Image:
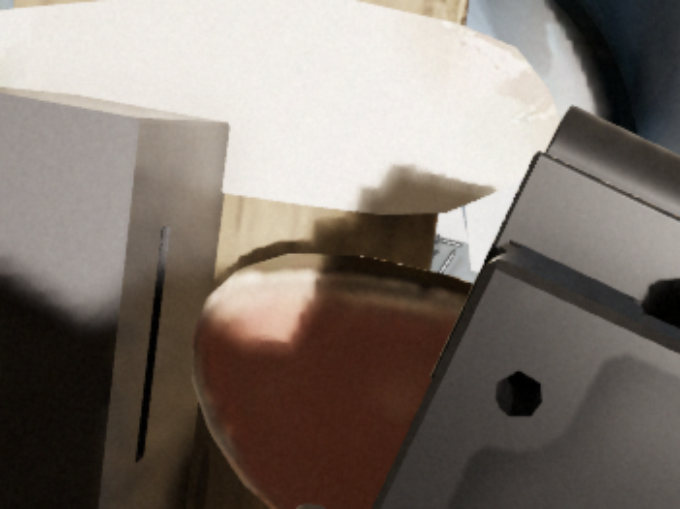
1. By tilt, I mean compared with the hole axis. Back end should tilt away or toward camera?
away

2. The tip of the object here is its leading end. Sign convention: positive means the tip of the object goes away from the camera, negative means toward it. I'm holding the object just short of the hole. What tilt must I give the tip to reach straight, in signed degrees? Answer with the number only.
-8.3

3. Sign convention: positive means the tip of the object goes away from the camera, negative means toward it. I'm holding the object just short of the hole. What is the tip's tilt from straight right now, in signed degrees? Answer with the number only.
8.3

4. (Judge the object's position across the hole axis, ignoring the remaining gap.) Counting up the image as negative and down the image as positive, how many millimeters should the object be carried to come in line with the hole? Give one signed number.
+7.3 mm

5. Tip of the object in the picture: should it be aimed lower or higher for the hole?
lower

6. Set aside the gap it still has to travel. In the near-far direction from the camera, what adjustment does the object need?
Move it farther from the camera.

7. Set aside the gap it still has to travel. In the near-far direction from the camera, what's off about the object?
It's too near the camera.

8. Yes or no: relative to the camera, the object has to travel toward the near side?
No
